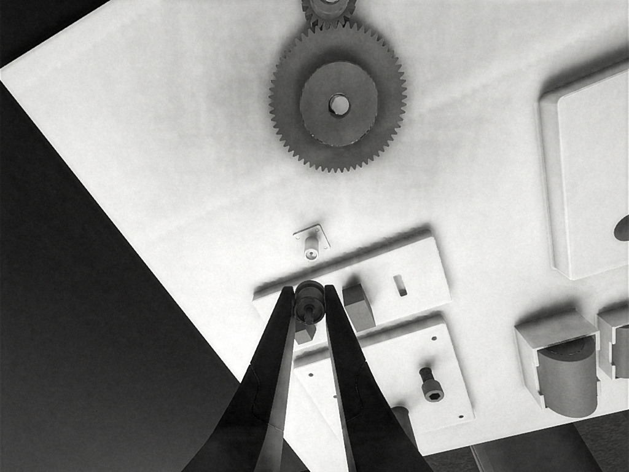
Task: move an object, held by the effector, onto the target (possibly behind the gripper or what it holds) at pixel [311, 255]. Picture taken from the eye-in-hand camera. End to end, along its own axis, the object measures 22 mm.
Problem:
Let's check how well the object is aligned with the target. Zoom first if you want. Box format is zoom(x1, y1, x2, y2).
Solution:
zoom(240, 240, 370, 370)
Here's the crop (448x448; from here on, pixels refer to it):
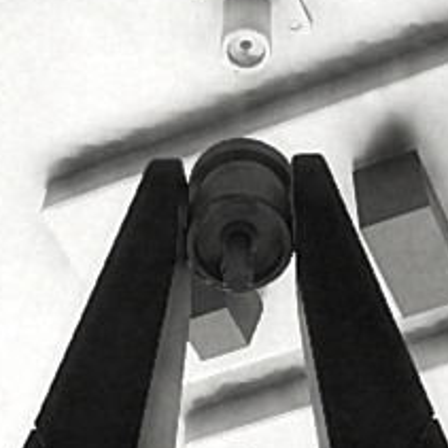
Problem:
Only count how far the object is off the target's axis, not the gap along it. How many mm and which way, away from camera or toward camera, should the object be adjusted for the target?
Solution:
4.0 mm toward the camera.
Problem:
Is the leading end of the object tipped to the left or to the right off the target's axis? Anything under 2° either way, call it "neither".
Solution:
neither
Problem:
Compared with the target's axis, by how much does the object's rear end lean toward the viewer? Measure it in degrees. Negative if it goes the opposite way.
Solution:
9
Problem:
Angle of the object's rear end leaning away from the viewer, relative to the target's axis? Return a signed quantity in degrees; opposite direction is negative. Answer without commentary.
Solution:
-9
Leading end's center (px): (243, 185)
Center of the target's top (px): (245, 51)
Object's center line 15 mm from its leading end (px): (239, 245)
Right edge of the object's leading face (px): (297, 187)
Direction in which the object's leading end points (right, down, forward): [0.02, -0.29, 0.96]
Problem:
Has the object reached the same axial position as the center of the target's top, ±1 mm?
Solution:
No
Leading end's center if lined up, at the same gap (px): (242, 161)
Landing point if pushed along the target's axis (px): (246, 73)
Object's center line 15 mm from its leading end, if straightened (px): (240, 261)
